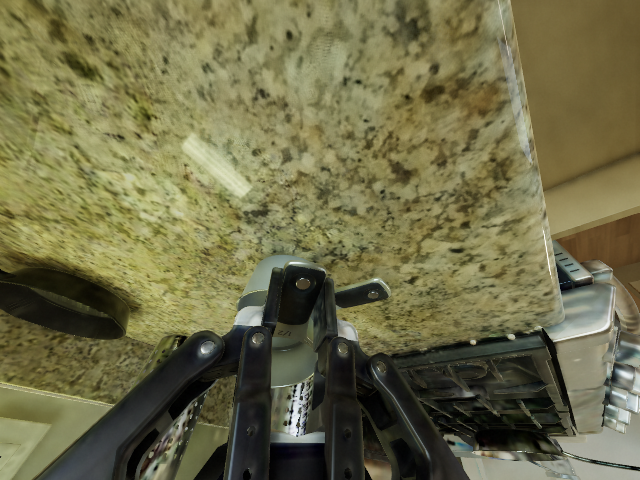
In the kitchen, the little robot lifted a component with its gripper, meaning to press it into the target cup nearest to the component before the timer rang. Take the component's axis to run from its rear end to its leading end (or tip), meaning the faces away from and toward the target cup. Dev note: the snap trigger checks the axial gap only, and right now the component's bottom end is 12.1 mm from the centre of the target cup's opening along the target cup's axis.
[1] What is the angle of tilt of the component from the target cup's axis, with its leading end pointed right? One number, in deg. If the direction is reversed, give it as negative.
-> -6

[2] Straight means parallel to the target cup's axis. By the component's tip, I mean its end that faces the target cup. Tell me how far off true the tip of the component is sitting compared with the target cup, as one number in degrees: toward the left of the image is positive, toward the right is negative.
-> 6°

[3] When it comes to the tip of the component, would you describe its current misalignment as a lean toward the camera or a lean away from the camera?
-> Away

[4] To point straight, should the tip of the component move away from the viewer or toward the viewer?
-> toward

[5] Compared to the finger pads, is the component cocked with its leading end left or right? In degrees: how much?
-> Left, 1°
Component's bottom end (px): [278, 327]
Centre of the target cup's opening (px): [281, 315]
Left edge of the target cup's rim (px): [237, 307]
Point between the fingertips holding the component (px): [300, 281]
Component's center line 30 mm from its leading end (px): [275, 359]
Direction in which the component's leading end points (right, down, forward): [-0.08, -0.51, 0.86]
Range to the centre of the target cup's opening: 22.2 cm
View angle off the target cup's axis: 64°
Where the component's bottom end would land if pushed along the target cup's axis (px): [281, 315]
